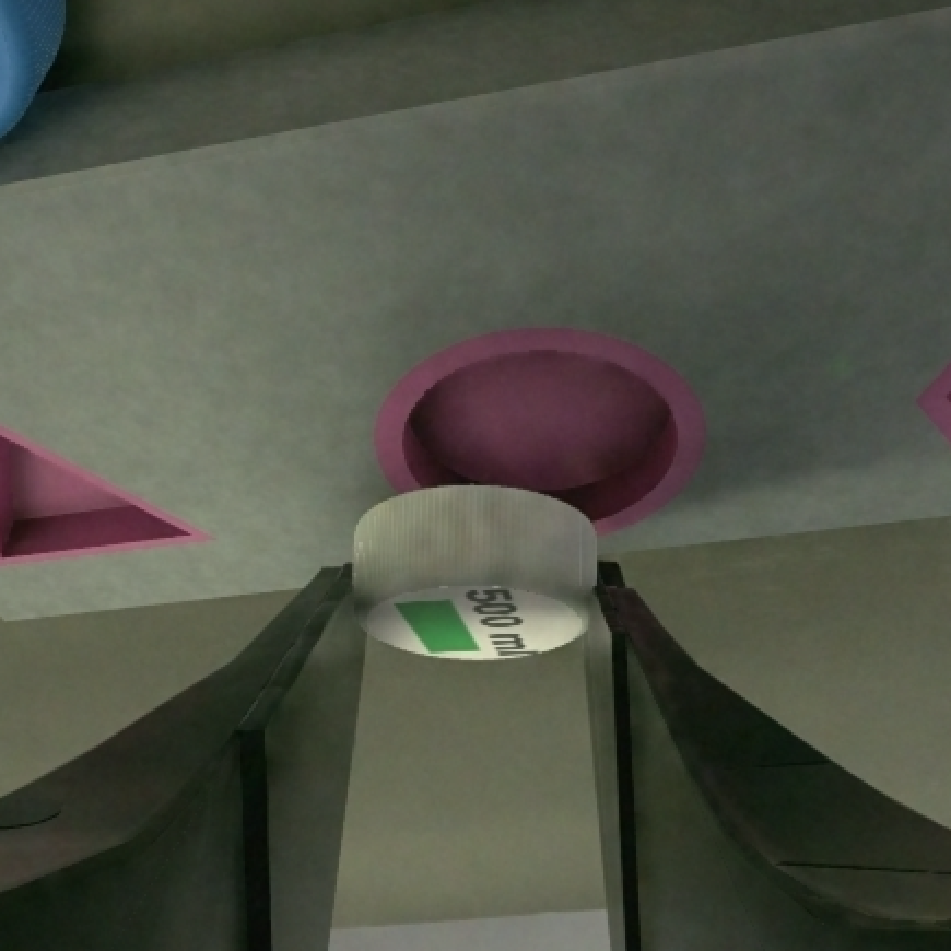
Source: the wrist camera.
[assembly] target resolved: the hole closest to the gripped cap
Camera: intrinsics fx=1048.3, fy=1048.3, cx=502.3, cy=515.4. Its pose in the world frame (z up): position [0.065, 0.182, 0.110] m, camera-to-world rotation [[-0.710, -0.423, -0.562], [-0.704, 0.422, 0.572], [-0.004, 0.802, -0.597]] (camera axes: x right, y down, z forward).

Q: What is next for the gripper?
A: Swing the gripped cap's rear end 11° closer to the camera, pivoting on its leading end. Shift the gripped cap 8.7 mm right and 7.2 mm closer to the camera. Then slide it straight in.
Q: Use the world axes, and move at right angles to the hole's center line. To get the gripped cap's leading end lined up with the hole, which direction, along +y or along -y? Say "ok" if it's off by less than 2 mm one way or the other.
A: -y
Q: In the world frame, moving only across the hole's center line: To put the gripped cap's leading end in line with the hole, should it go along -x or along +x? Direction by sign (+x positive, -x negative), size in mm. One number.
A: -1.1
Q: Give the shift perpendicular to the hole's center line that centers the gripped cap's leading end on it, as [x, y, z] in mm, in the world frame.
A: [-1.1, -11.2, 0.0]
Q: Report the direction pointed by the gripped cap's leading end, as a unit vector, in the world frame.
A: [0.13, -0.13, -0.98]
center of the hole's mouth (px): [539, 449]
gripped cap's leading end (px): [475, 540]
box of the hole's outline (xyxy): [402, 350, 677, 529]
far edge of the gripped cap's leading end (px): [478, 585]
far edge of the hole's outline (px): [536, 529]
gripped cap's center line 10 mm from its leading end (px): [474, 609]
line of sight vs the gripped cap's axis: 66°
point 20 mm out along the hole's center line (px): [542, 571]
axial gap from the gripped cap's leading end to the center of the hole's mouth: 10.1 mm
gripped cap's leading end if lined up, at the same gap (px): [540, 508]
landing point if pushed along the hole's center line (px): [477, 482]
